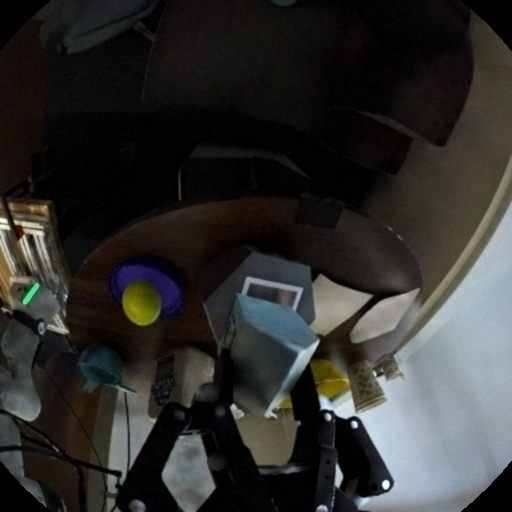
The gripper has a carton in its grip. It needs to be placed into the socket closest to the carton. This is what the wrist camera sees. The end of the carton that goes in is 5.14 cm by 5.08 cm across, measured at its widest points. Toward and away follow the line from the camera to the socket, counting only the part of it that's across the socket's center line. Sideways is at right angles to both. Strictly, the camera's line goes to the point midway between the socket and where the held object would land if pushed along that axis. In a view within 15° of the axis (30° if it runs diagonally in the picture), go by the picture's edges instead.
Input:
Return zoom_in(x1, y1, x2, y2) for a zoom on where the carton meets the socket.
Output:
zoom_in(100, 210, 330, 440)
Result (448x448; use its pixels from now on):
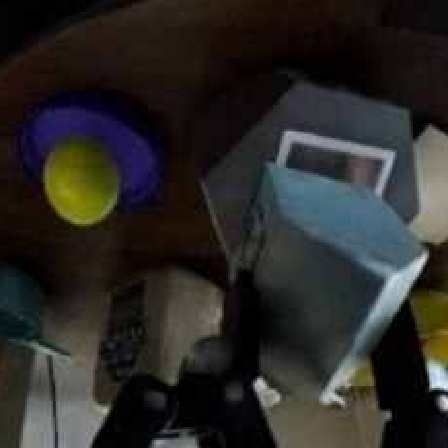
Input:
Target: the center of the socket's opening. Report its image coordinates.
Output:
[324, 201]
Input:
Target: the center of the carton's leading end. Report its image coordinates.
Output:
[302, 229]
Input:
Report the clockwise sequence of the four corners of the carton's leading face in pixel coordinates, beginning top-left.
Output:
[265, 159], [376, 190], [334, 287], [228, 265]
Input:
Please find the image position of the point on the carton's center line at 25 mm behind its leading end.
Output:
[313, 259]
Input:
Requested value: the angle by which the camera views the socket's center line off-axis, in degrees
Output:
34.4
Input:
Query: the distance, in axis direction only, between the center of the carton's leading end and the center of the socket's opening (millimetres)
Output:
21.4
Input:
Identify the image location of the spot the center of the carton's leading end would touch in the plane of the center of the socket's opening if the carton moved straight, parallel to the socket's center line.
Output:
[286, 208]
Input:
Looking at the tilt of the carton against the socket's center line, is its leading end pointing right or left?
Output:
right
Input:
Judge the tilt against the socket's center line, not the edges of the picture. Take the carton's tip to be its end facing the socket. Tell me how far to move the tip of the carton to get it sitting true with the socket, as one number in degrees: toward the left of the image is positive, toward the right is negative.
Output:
7.5°
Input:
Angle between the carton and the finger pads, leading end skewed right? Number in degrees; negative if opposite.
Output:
0.8
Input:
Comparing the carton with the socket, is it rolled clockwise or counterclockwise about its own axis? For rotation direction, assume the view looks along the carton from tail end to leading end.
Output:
clockwise
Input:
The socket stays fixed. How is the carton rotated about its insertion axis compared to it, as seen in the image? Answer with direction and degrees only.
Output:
clockwise 2.9 degrees
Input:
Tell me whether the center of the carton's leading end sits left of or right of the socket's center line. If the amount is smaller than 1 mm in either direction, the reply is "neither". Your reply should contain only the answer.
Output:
left
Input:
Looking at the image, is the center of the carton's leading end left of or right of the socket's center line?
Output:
left
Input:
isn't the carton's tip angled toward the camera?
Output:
no
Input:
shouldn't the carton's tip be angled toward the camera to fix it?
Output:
yes
